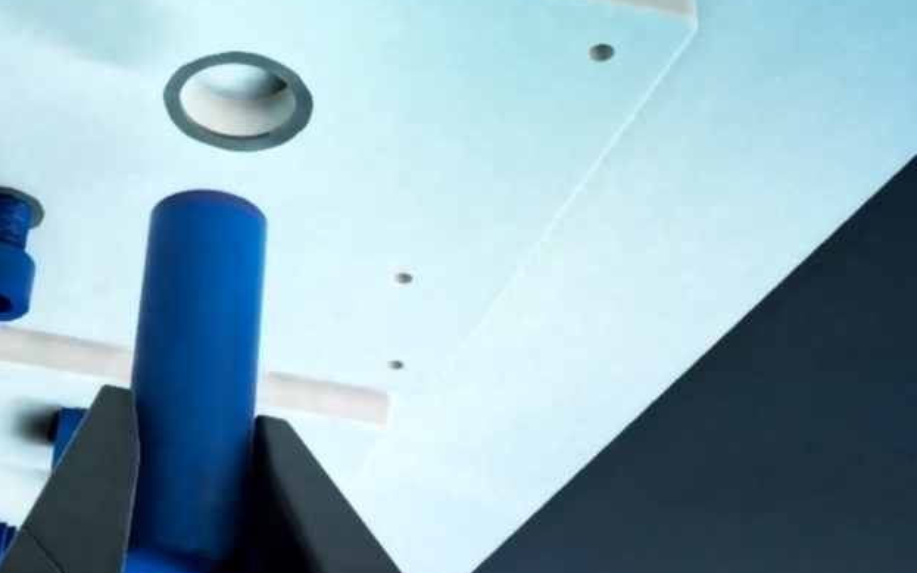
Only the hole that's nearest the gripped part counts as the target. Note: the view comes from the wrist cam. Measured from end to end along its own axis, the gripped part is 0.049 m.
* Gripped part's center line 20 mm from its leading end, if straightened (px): x=195, y=347

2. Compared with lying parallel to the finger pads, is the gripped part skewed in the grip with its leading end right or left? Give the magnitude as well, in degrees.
0°
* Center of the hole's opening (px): x=237, y=103
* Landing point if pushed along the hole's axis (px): x=223, y=87

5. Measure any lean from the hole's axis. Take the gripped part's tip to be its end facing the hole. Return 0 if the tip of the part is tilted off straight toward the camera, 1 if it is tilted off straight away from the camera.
0
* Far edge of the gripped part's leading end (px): x=206, y=250
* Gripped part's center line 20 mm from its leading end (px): x=196, y=351
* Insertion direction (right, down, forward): [0.10, -0.85, 0.52]
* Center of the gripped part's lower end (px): x=209, y=220
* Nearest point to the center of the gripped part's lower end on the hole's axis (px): x=224, y=235

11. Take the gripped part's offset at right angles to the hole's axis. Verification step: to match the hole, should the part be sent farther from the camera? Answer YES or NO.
YES
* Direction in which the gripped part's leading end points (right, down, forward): [0.10, -0.87, 0.48]
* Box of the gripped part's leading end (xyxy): [150, 186, 268, 251]
